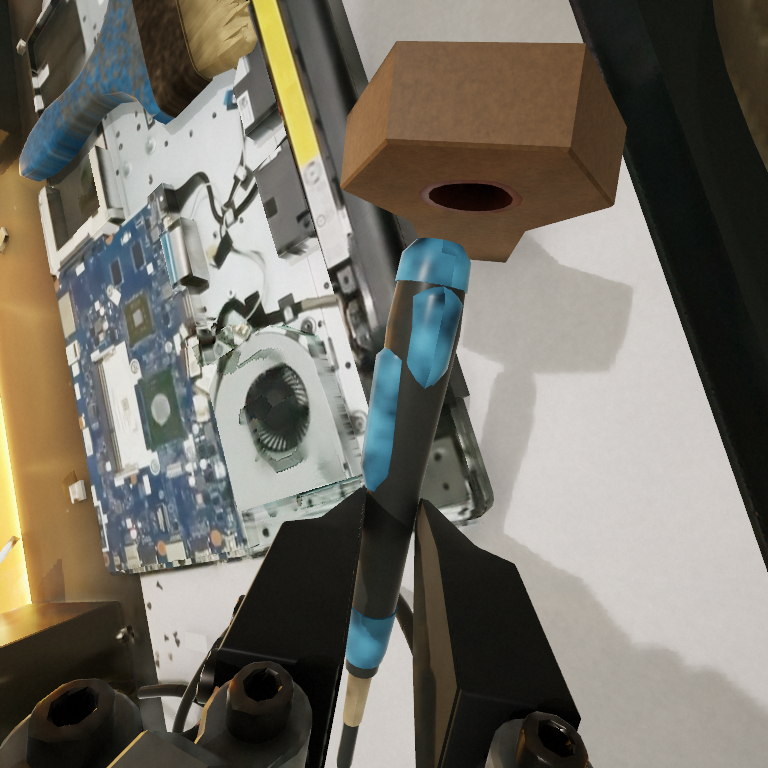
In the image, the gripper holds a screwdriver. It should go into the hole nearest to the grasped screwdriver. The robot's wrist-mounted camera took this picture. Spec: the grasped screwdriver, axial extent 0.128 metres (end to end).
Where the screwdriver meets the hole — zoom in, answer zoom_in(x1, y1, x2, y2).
zoom_in(240, 100, 650, 510)
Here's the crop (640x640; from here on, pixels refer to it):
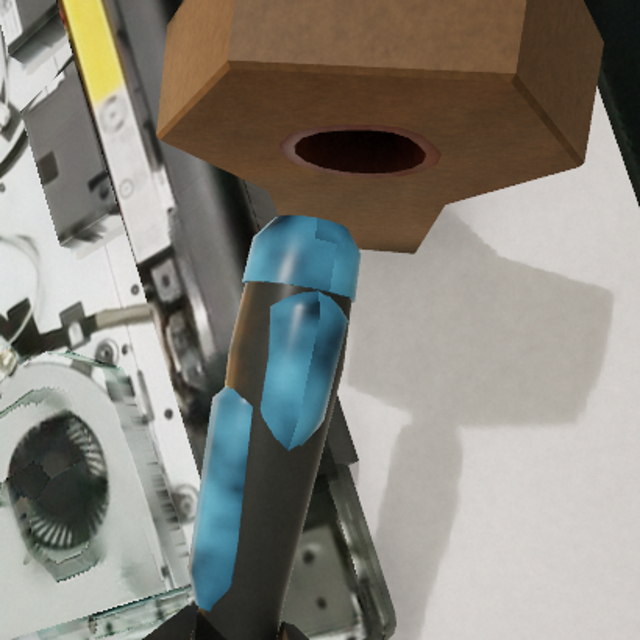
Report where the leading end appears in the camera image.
(311, 224)
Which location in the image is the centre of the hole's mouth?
(360, 153)
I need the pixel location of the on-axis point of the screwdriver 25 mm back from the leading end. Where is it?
(277, 408)
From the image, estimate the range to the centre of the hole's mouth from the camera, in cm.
10.2 cm
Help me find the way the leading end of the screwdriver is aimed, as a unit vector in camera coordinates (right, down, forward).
[0.17, -0.98, -0.12]
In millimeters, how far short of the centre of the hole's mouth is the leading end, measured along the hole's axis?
9.8 mm
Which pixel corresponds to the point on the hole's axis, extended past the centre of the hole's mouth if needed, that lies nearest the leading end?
(350, 228)
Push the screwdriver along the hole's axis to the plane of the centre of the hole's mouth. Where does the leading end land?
(320, 149)
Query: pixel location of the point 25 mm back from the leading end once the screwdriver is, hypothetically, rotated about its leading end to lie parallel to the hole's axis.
(288, 409)
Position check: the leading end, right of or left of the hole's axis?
left
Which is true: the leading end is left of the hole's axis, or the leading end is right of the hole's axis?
left
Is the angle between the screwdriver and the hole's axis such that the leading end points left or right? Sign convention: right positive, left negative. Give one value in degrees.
4
